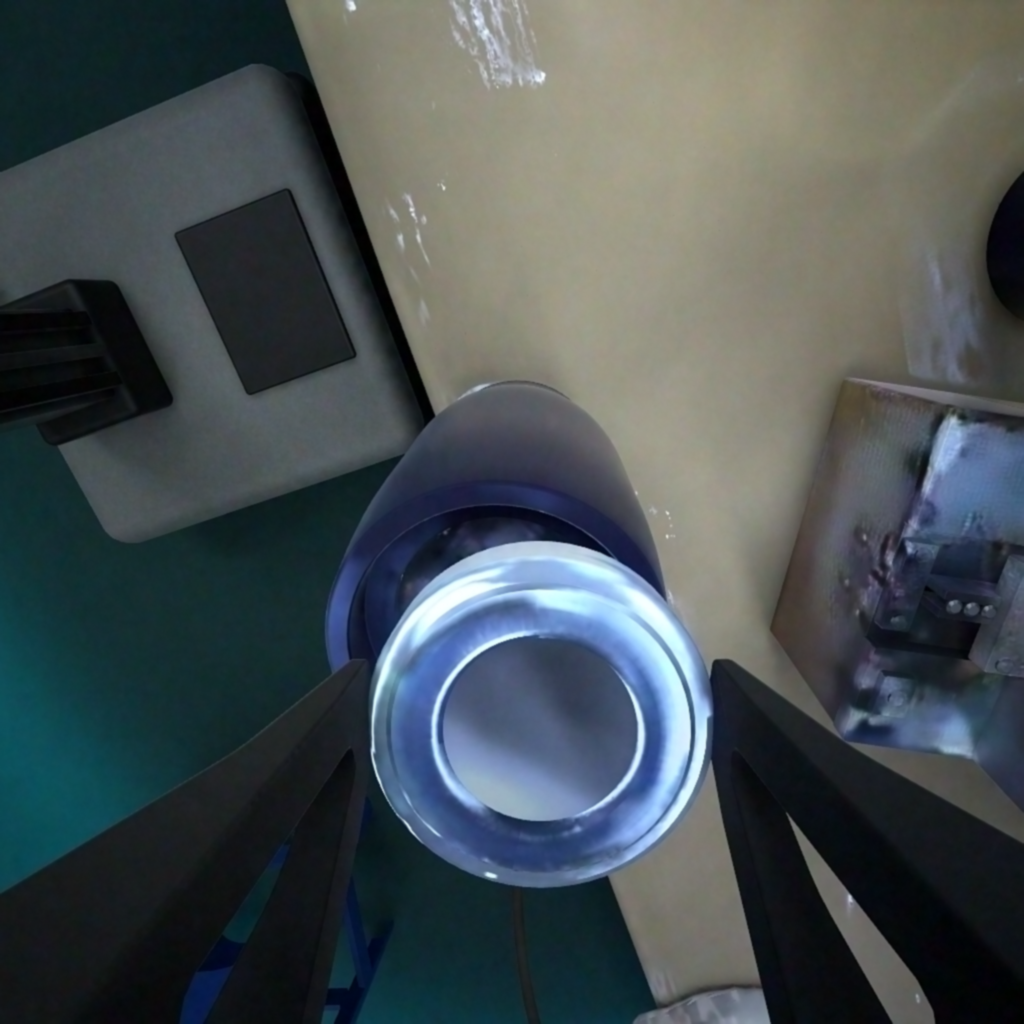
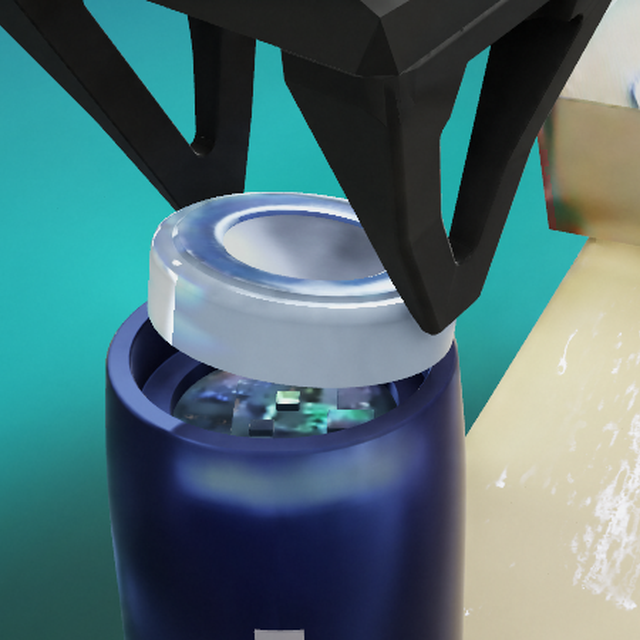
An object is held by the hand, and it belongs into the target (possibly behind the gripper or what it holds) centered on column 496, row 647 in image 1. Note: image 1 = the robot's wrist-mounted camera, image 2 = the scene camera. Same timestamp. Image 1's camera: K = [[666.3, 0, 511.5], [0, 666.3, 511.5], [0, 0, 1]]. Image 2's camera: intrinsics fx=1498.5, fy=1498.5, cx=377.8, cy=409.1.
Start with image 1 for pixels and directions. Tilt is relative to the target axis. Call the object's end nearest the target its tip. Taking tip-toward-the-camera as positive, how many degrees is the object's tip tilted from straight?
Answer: -9.9 degrees
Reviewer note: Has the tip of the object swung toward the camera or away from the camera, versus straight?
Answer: The tip has swung 9.9° away from the camera.
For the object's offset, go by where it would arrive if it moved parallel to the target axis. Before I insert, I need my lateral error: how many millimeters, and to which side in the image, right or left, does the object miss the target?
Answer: 8.7 mm, right
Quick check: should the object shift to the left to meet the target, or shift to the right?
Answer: It should shift to the left.
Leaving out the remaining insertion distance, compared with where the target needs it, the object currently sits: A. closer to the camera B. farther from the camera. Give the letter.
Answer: B
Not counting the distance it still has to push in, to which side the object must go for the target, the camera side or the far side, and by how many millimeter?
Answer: To the camera side, 2.5 mm.
